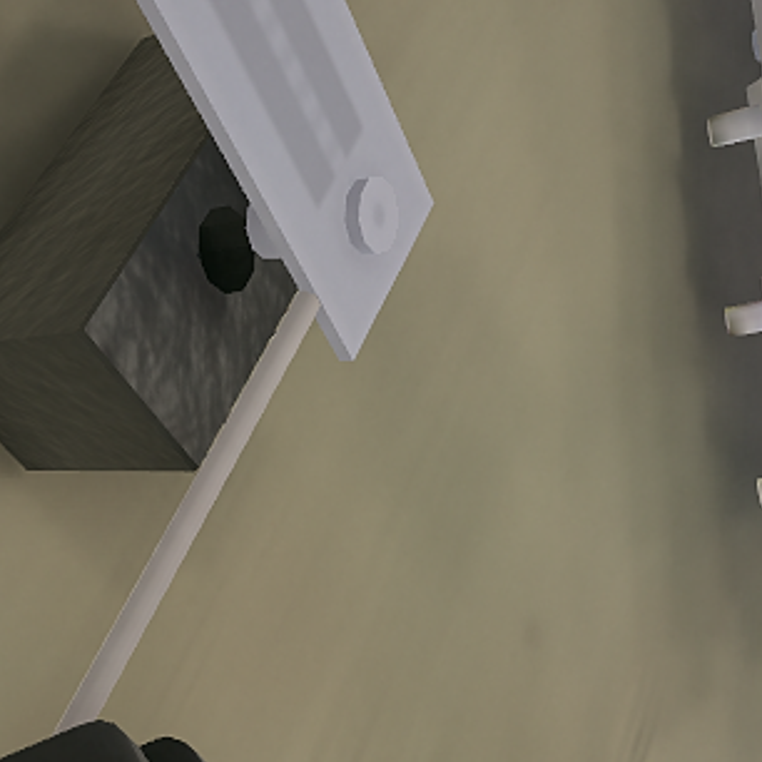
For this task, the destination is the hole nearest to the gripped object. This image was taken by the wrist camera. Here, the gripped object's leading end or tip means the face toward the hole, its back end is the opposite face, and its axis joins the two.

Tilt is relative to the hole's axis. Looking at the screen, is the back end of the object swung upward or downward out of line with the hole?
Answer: downward
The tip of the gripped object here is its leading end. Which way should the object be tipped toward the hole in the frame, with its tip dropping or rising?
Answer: dropping
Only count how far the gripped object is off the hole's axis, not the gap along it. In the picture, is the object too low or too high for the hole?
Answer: It's too high in the picture.
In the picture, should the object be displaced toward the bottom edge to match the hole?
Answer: Yes
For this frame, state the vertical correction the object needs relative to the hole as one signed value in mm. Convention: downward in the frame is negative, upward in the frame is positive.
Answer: -2 mm
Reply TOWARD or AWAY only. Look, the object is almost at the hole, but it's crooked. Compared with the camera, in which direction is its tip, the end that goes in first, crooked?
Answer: TOWARD
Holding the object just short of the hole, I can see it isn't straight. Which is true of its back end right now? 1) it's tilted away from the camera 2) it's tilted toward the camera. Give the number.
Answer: 1
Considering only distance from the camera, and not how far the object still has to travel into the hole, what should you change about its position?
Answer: Move it closer to the camera
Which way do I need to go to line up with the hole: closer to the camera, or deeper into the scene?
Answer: Closer to the camera.
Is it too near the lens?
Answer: No
